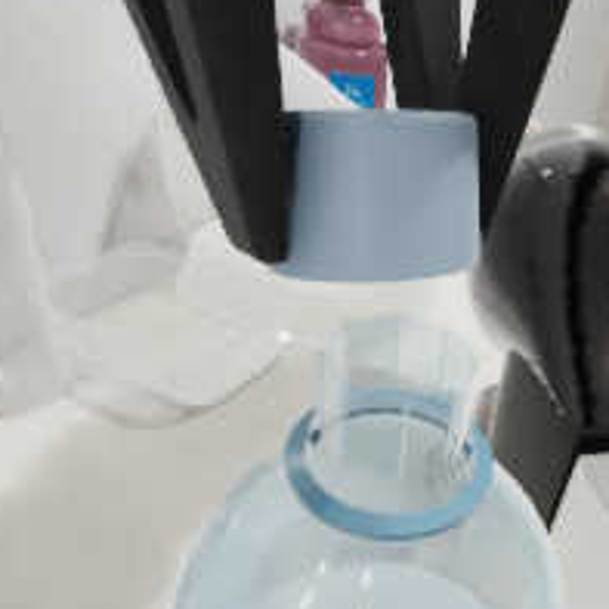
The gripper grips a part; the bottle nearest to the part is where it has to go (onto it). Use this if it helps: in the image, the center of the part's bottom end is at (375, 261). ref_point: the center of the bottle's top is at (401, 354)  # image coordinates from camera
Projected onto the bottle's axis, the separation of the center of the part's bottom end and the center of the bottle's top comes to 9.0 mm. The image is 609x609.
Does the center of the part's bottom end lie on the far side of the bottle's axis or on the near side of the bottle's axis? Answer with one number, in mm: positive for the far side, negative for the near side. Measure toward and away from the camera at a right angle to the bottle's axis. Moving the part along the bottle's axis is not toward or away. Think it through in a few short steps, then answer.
Lower end at (375, 261), bottle at (401, 354)
Gap along the axis ≈ 9.0 mm
Pushed straight on, it lands at (372, 318)
Its miss has a component of 32.5 px to the far side
Scale that way ≈ 3.8 px/mm
Offset = 32.5 / 3.8 = 8.6 mm
=> 8.6

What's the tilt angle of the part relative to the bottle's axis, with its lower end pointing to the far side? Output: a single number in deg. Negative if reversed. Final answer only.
-15

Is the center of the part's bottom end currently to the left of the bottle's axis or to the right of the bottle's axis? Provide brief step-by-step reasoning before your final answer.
Lower end at (375, 261), bottle at (401, 354)
Gap along the axis ≈ 9.0 mm
Pushed straight on, it lands at (372, 318)
Its miss has a component of 30.6 px left
Scale that way ≈ 7.12 px/mm
Offset = 30.6 / 7.12 = 4.3 mm
=> Left

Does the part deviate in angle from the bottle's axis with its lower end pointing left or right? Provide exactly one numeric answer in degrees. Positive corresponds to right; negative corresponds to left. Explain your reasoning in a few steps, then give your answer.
Lower end at (375, 261)
10 mm back along its center line: (369, 180)
If it were straight, that would be at (379, 185)
The difference has a component of 11.0 px left
At about 8.04 px/mm, that's 11.0 / 8.04 = 1.4 mm
Its upper end leans asin(1.4 / 10) = 8° that way, so its lower end points right
=> 8
